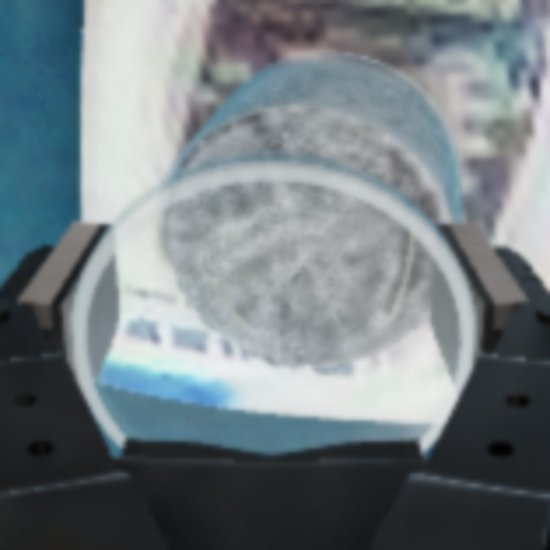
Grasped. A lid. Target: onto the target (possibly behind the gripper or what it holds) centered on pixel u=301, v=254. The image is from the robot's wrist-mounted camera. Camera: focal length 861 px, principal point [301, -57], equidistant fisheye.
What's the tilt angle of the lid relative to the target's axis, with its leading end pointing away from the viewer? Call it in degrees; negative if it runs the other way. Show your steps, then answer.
Leading end at [273, 334]
10 mm back along its center line: [273, 365]
If it were straight, that would be at [259, 370]
The difference has a component of 8.0 px toward the viewer
At about 5.5 px/mm, that's 8.0 / 5.5 = 1.5 mm
Its tail end leans asin(1.5 / 10) = 9° that way, so its leading end points away from the viewer
So: +9
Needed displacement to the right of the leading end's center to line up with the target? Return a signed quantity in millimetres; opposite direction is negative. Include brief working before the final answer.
Leading end at [273, 334], target at [301, 254]
Gap along the axis ≈ 28.8 mm
Pushed straight on, it lands at [305, 252]
Its miss has a component of 2.7 px to the right
Scale that way ≈ 5.5 px/mm
Offset = 2.7 / 5.5 = 0.5 mm
So: -0.5
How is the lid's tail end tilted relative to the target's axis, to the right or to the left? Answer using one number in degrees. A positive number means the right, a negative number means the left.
+9
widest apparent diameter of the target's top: 316 px
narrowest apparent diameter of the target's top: 273 px
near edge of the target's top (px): [354, 113]
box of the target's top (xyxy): [150, 104, 461, 381]
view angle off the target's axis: 29 deg
